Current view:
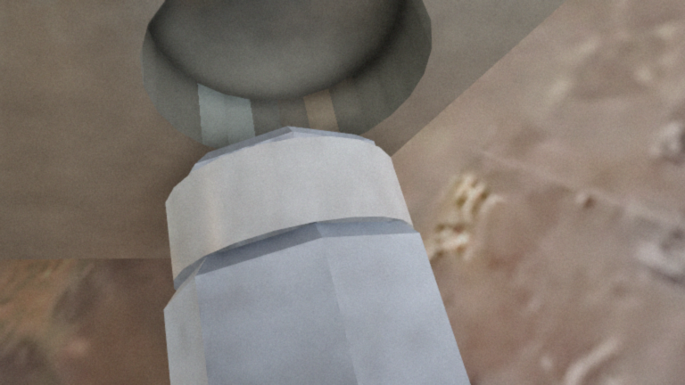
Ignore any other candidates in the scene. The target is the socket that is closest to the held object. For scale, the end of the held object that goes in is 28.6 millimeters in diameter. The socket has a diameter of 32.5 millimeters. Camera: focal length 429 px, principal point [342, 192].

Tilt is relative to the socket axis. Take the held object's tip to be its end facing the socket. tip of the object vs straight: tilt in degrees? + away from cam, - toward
-4°
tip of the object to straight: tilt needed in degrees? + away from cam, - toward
+4°
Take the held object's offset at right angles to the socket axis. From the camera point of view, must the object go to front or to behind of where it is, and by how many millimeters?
To front, 10.8 mm
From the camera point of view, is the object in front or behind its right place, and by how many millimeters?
Behind, 10.8 mm
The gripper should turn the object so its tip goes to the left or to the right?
So the tip goes to the right.
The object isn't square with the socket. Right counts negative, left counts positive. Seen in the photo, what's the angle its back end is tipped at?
-2°
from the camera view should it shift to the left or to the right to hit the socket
to the right
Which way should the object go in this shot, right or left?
It should go right.
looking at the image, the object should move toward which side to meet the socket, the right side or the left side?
the right side
